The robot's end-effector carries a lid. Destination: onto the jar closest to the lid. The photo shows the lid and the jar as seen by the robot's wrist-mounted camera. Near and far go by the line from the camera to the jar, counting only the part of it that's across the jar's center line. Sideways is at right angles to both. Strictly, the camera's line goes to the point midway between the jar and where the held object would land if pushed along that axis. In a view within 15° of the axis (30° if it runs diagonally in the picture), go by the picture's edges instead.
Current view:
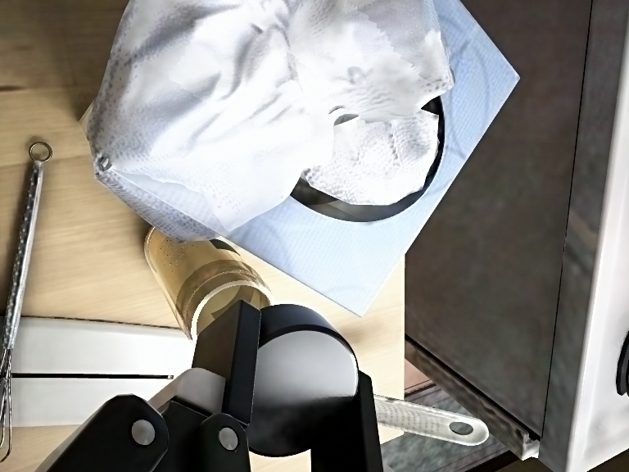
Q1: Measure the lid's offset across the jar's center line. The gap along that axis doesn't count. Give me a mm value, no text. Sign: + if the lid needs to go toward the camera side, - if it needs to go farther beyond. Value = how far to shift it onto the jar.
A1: -10.9
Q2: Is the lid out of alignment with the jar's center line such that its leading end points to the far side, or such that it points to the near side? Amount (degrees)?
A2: Far side, 4°
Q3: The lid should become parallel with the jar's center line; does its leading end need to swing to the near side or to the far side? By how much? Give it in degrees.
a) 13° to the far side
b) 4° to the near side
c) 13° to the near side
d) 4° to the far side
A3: b
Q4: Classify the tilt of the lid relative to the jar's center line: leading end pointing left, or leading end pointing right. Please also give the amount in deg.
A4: Right, 1°
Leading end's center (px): (277, 367)
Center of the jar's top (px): (236, 322)
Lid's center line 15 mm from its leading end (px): (294, 391)
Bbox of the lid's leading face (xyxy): [209, 303, 338, 427]
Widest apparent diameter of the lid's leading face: 138 px
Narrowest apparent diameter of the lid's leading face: 113 px
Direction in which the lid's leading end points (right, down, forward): [-0.39, -0.24, 0.89]
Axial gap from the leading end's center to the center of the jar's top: 52.3 mm
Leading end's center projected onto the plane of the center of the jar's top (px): (227, 300)
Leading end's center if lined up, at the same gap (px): (287, 393)
